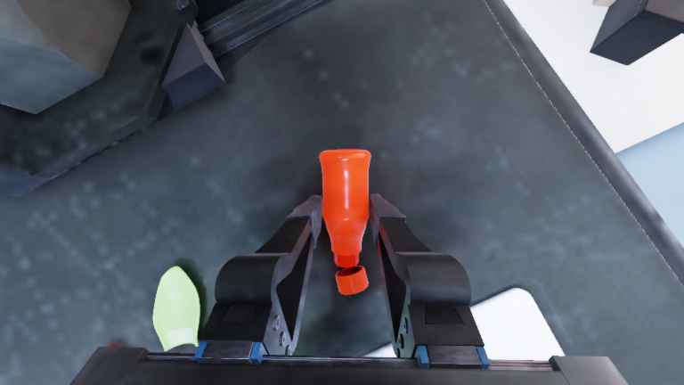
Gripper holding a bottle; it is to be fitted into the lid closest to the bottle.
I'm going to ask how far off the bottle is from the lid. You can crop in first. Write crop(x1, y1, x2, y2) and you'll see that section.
crop(280, 190, 400, 310)
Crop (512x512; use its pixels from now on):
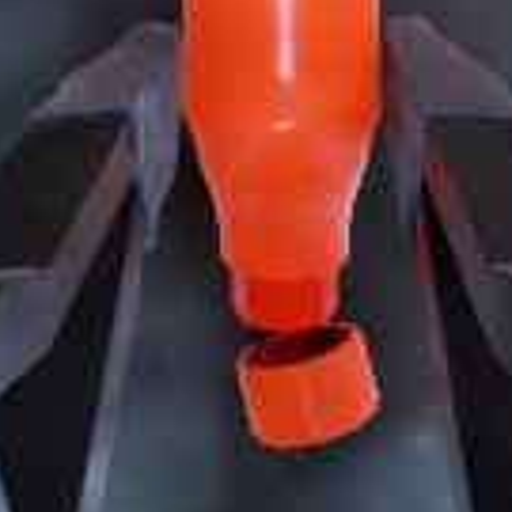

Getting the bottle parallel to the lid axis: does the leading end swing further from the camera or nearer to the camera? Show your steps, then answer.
If it were straight, the bottle would be seen about 76° from end-on
It's seen about 62° from end-on
Its rear end leans 76 - 62 = 14° nearer to the camera, so its leading end points further from the camera
=> Nearer

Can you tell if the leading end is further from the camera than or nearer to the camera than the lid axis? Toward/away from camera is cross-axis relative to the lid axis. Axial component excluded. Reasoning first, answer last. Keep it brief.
Leading end at [285, 306], lid at [297, 345]
Gap along the axis ≈ 7.8 mm
Pushed straight in, it lands at [298, 356]
Its miss has a component of 10.7 px nearer to the camera
Scale that way ≈ 1.88 px/mm
Offset = 10.7 / 1.88 = 5.7 mm
=> Nearer

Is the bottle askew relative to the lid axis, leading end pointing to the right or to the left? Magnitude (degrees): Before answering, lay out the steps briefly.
Leading end at [285, 306]
30 mm back along its center line: [282, 119]
If it were straight, that would be at [236, 116]
The difference has a component of 43.0 px to the right
At about 6.68 px/mm, that's 43.0 / 6.68 = 6.4 mm
Its rear end leans asin(6.4 / 30) = 12° that way, so its leading end points to the left
=> 12° left

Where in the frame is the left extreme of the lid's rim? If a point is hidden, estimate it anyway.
[244, 360]

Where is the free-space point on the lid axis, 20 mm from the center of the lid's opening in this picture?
[266, 222]

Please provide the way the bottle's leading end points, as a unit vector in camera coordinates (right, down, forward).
[0.02, 0.97, 0.22]

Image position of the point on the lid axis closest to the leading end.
[285, 297]
